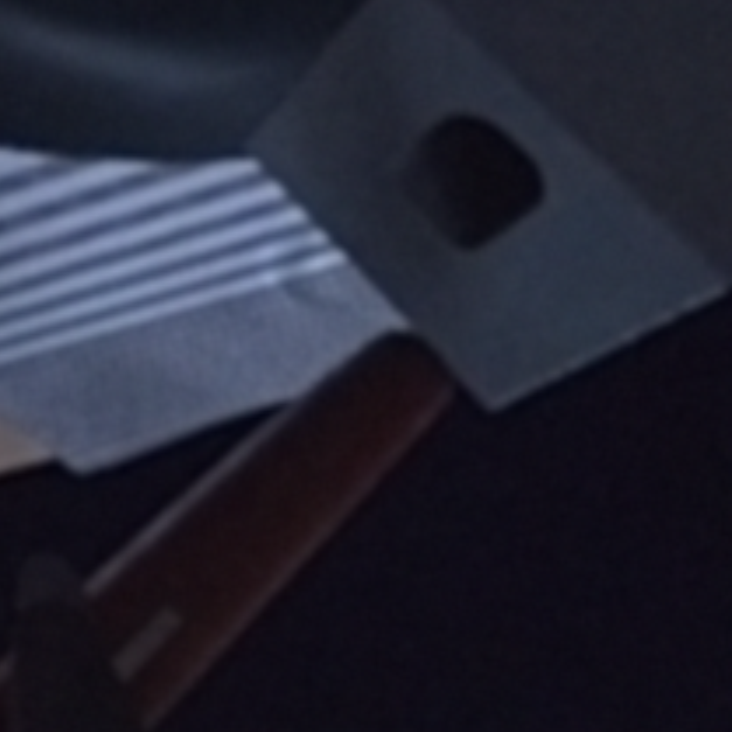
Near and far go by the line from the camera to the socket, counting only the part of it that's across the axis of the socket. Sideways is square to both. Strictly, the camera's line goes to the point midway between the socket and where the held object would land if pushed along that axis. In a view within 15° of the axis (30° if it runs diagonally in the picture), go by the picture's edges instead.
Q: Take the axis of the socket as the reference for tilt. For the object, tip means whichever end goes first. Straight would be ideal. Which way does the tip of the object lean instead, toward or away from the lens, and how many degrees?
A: Away from the lens, 22°
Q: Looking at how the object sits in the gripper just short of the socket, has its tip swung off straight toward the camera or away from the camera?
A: Its tip has swung 22° away from the camera.
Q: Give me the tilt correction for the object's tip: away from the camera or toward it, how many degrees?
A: Toward the camera, 22°
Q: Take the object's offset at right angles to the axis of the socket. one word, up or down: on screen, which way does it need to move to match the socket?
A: up
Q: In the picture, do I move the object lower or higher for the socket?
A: Move it higher in the picture.
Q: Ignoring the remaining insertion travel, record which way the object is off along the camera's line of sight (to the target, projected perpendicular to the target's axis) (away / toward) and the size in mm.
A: Away, 25.2 mm
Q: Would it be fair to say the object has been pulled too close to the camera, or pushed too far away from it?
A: pushed
